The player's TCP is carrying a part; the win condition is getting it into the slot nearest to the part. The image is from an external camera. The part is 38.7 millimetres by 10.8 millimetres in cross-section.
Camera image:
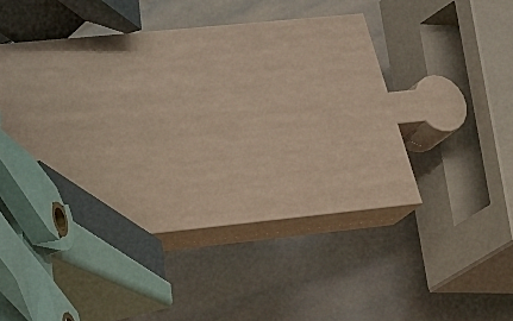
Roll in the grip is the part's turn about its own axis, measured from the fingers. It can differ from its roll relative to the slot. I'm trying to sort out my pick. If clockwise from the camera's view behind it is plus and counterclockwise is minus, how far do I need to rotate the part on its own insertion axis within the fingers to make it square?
2°
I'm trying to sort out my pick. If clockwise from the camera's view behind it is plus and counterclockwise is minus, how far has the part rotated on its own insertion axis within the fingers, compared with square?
-2°
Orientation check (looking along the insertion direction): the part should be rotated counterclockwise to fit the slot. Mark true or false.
False
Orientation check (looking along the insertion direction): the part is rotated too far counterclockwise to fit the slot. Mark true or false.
True
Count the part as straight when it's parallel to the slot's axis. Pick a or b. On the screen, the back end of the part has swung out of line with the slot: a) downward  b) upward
a
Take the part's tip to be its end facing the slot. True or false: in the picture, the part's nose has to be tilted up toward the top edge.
False
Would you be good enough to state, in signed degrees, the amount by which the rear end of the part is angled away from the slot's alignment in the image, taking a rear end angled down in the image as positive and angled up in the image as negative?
+6°
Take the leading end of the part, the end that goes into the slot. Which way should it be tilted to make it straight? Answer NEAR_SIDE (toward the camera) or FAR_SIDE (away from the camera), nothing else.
NEAR_SIDE
